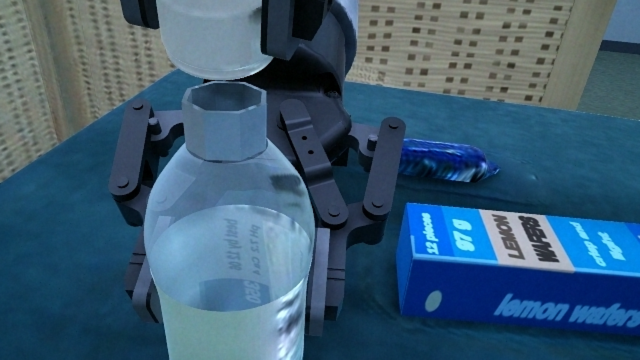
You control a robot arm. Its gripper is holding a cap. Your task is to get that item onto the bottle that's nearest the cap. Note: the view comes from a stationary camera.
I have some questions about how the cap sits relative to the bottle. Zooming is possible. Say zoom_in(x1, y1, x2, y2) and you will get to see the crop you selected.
zoom_in(140, 0, 300, 160)
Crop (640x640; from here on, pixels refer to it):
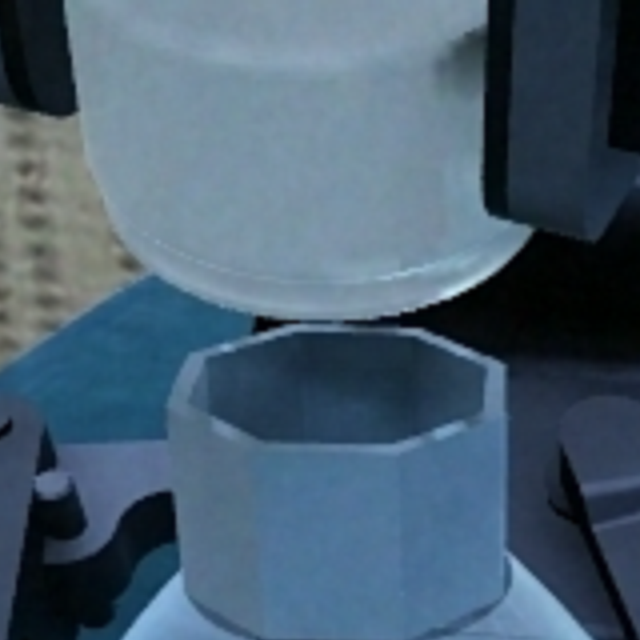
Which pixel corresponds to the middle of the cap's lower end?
(328, 185)
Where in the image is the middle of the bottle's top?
(341, 383)
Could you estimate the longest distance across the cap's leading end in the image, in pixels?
438
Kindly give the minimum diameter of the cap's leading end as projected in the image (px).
259
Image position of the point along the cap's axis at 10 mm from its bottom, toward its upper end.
(317, 55)
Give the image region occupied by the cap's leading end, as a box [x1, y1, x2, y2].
[105, 64, 543, 324]
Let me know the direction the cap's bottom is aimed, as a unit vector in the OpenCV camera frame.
[-0.09, 0.63, 0.77]
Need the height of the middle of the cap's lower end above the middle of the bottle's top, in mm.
14.8
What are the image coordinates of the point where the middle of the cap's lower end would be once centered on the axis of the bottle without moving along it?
(330, 184)
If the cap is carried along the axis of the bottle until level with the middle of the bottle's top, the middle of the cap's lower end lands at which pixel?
(339, 384)
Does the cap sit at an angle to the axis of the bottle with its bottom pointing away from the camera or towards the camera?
Away
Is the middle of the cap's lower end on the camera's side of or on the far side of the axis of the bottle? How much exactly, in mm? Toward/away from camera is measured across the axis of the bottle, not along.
0.2 mm to the camera's side
